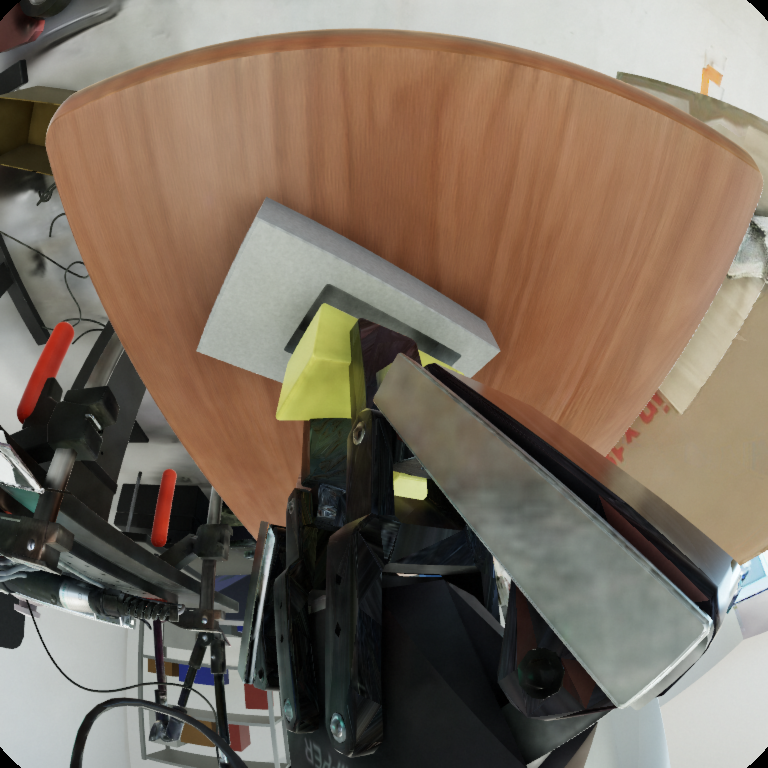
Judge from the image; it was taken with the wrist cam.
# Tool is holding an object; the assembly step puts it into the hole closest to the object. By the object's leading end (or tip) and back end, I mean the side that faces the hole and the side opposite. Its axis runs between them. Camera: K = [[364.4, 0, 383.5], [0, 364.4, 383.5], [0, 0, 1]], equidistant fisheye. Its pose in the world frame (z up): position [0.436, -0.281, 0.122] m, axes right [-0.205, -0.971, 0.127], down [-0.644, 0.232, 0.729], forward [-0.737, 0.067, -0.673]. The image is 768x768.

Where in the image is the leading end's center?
[378, 366]
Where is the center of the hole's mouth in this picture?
[377, 351]
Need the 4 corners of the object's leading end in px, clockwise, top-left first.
[323, 300], [466, 371], [420, 415], [287, 361]
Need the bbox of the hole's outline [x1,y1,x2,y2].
[282, 282, 464, 401]
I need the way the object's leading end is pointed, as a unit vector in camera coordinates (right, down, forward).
[-0.04, -0.70, 0.71]
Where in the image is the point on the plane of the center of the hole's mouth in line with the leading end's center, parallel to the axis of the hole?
[376, 350]
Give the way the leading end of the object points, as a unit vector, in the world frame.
[-0.06, -0.08, -1.00]
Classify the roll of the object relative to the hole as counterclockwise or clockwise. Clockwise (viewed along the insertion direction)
Counterclockwise
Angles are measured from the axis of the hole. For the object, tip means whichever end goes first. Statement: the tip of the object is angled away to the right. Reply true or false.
true
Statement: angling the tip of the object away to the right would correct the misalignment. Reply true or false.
false
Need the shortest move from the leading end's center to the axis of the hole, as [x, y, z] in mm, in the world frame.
[-0.8, -0.4, 0.0]
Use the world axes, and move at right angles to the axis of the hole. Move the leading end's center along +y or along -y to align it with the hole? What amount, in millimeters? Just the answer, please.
0.4 mm -y
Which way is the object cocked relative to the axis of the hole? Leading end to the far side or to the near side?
Far side
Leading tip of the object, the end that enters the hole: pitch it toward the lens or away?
Toward the lens
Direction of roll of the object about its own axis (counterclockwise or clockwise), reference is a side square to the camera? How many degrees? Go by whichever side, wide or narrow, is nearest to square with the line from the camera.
34° clockwise
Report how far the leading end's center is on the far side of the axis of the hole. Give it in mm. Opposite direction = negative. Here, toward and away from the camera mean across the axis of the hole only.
-0.8
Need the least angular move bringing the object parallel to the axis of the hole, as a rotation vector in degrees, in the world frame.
[4, -3, 0]
